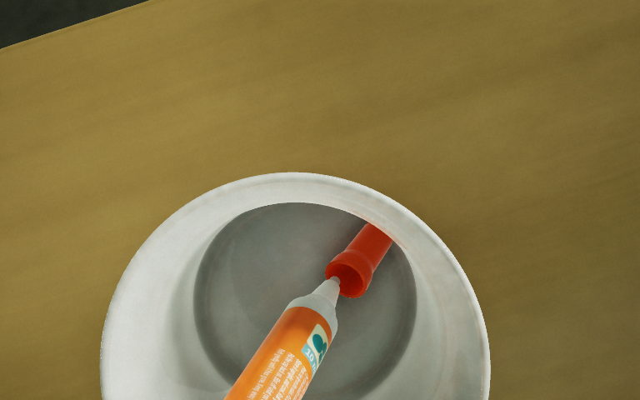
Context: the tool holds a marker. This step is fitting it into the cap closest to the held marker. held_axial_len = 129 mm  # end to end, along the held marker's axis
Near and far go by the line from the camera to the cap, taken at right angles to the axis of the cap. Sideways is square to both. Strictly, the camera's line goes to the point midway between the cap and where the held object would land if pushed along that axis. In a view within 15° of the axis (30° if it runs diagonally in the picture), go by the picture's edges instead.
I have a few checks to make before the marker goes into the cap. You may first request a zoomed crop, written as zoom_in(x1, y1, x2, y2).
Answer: zoom_in(280, 240, 390, 350)
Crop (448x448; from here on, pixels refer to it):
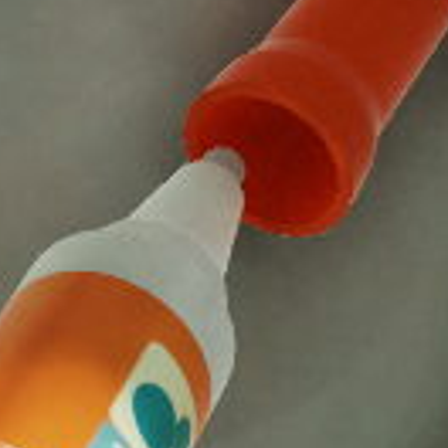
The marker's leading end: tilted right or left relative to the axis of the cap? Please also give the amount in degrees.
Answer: 3 deg left
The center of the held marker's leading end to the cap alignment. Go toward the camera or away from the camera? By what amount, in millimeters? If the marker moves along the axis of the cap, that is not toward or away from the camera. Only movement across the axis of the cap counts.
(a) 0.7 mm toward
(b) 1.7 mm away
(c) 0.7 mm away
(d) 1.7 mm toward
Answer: d
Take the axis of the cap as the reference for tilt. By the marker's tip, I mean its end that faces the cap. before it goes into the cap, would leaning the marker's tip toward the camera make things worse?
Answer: no
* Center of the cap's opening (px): [266, 161]
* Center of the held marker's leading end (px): [226, 162]
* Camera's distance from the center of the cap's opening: 20.7 cm
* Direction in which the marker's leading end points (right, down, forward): [0.32, -0.38, 0.87]
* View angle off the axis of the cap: 46 deg
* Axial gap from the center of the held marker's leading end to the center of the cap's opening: 1.3 mm
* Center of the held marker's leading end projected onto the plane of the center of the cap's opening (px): [233, 153]
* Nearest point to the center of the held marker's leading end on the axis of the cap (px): [260, 170]
